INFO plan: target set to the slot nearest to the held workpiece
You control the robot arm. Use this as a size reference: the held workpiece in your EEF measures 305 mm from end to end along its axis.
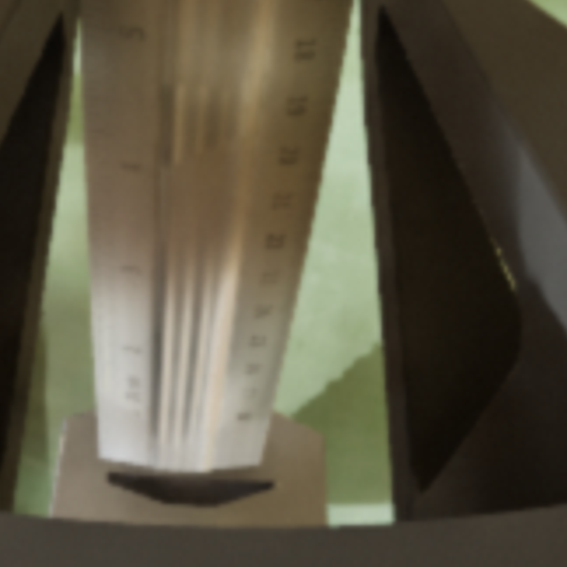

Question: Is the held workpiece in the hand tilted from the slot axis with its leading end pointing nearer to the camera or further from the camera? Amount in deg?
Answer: 2 degrees further

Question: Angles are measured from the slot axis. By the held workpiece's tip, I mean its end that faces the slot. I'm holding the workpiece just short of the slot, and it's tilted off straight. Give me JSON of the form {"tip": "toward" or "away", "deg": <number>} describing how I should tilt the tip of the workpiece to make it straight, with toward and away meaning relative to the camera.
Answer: {"tip": "toward", "deg": 2}

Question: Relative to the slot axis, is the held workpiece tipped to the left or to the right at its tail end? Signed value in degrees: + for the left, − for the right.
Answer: 1

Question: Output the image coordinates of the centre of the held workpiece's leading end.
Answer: (179, 465)

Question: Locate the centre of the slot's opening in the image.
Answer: (191, 491)

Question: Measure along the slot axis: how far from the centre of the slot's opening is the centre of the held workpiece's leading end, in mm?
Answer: 14.7 mm

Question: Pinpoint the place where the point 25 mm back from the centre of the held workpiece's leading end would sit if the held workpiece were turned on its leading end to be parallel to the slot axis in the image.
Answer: (187, 411)
